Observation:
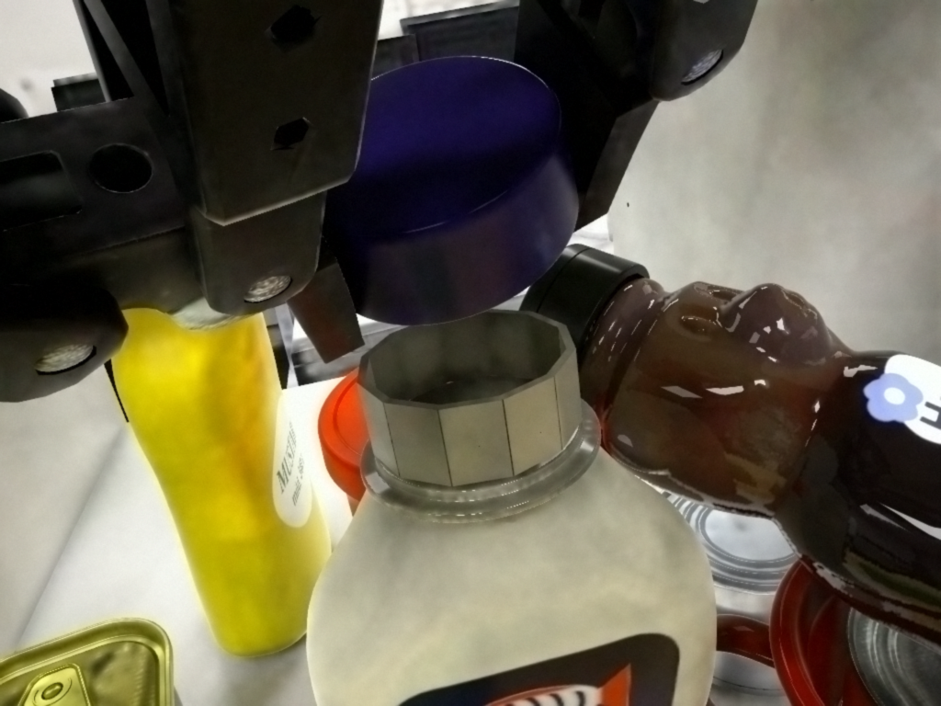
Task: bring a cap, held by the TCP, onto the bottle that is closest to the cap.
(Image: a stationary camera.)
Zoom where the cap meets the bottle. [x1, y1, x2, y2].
[200, 0, 660, 460]
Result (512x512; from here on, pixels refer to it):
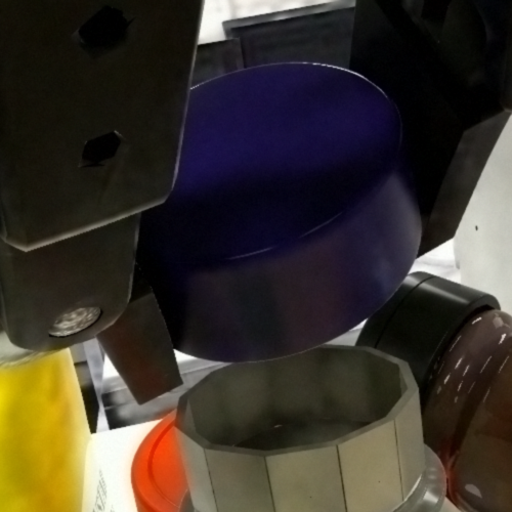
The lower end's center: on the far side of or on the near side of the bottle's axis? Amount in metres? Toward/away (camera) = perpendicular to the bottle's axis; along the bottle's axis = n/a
0.0035 m to the far side
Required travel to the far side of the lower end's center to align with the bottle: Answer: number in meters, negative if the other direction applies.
-0.0035
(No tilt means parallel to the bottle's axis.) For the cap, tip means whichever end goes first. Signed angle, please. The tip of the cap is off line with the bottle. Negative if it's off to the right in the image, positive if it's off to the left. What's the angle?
-7°
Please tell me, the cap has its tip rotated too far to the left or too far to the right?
Too far to the right.
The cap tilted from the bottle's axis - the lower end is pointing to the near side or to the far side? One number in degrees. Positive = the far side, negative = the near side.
23
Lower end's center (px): [275, 252]
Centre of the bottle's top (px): [294, 392]
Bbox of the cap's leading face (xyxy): [135, 160, 422, 365]
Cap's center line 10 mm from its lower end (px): [256, 193]
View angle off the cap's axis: 51°
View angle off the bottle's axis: 65°
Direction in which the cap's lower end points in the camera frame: [0.22, 0.63, 0.74]
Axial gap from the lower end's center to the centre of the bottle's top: 0.0197 m
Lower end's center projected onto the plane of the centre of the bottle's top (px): [296, 381]
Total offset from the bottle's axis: 0.0035 m
